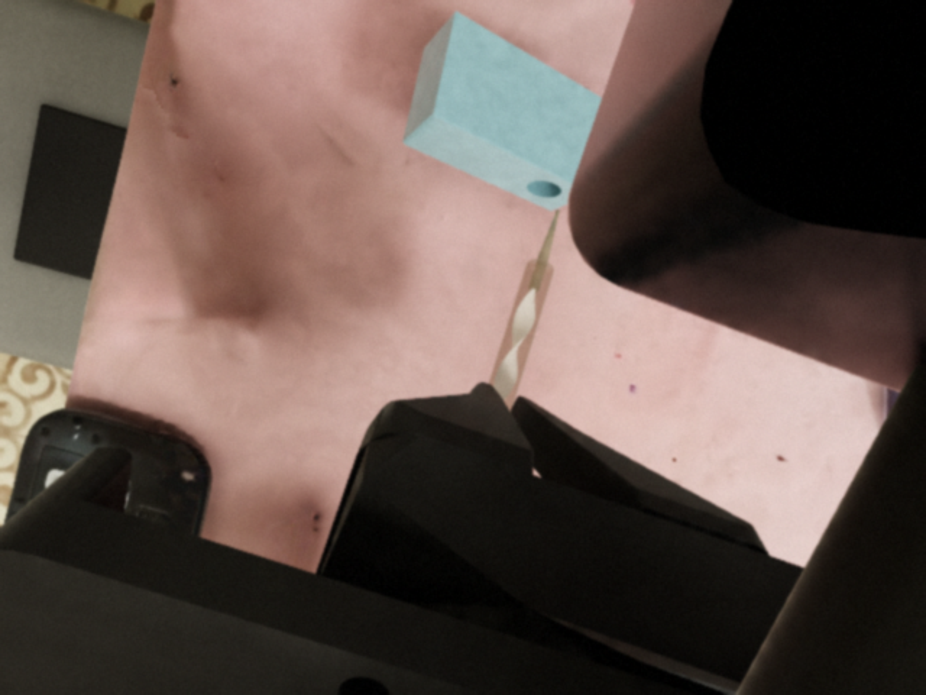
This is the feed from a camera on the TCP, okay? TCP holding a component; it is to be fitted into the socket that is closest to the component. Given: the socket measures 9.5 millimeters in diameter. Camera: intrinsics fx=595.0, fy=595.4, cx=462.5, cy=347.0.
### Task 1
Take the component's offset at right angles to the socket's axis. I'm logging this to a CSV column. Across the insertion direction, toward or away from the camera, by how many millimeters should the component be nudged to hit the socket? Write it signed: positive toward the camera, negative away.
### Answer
2.6
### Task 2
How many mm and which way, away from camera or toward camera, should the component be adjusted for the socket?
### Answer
2.6 mm toward the camera.
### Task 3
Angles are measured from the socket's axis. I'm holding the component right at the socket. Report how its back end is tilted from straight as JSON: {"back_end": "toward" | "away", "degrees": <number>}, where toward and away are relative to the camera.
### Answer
{"back_end": "toward", "degrees": 4}
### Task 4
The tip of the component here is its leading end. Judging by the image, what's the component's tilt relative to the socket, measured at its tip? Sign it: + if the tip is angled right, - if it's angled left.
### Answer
7°
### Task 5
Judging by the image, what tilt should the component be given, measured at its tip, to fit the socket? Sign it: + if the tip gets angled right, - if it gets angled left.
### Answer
-7°
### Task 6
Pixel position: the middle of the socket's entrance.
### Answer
(544, 189)
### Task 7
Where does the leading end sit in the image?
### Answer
(558, 210)
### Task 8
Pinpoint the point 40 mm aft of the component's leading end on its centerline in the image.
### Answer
(516, 344)
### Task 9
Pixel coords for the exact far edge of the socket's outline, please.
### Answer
(542, 197)
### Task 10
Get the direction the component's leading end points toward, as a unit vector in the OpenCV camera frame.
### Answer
[0.31, -0.92, 0.23]
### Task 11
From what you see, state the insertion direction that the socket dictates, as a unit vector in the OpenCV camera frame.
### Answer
[0.19, -0.97, 0.18]
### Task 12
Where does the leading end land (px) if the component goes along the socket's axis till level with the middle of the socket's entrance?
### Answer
(560, 196)
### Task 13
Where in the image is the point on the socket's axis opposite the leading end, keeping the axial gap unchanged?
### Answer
(541, 203)
